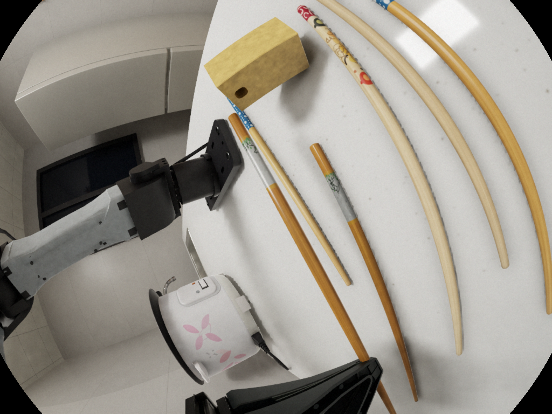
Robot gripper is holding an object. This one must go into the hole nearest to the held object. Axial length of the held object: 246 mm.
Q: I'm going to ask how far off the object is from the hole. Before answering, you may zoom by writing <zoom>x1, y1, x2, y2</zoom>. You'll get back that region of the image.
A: <zoom>190, 60, 290, 160</zoom>
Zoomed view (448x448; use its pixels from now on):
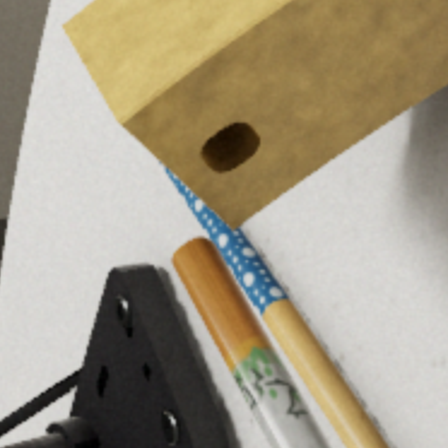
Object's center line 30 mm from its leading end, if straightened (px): (278, 401)
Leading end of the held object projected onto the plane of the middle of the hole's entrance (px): (187, 242)
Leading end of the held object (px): (192, 252)
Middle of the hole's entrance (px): (230, 147)

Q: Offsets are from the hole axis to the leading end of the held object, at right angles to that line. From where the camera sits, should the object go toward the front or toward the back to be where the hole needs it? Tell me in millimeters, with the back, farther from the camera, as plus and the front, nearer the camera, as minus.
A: -12.8 mm
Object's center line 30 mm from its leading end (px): (277, 403)
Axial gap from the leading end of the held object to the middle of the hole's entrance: 2.2 mm
